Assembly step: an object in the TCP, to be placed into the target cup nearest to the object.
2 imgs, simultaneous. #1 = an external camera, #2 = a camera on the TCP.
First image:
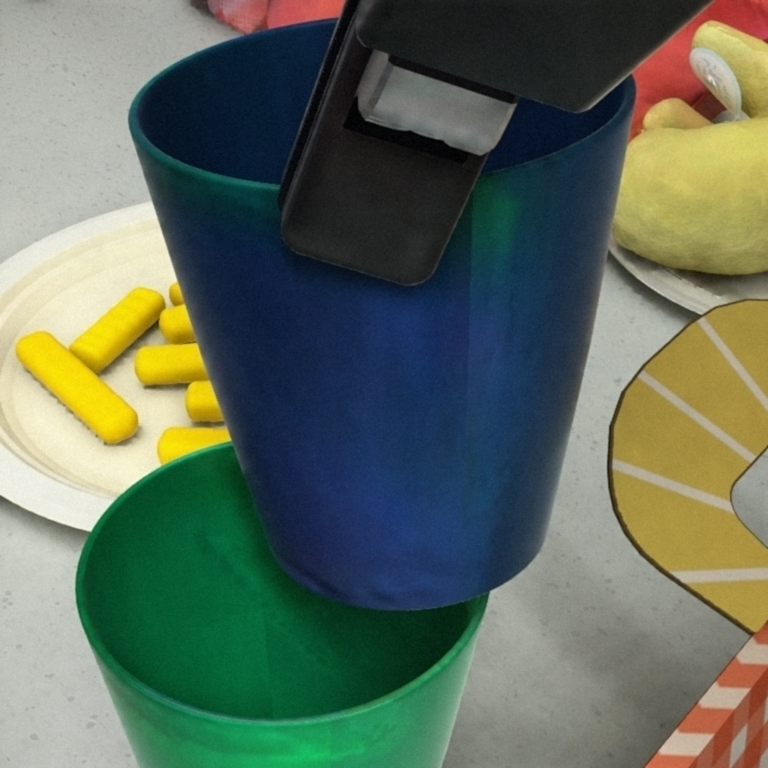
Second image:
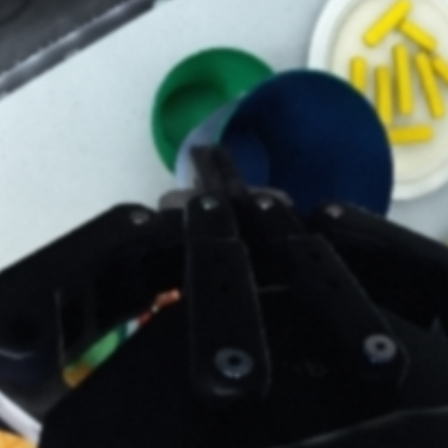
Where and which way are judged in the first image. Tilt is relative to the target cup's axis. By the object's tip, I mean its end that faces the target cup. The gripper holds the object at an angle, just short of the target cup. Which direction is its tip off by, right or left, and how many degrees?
Right, 3 degrees

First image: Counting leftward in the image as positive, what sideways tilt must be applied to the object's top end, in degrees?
-3°

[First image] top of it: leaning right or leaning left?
left

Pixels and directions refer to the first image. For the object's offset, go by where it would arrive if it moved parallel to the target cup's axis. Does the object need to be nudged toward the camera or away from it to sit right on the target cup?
Away from it

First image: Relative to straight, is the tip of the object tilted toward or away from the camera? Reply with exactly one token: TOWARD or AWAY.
TOWARD

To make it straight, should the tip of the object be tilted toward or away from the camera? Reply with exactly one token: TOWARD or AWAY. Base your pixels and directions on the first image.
AWAY

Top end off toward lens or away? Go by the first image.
away

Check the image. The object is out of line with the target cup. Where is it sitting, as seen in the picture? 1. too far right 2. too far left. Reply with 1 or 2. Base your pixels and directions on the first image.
1

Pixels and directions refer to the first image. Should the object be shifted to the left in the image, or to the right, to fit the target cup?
It should be shifted to the left.

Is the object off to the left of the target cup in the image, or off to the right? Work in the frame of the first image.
It's off to the right.
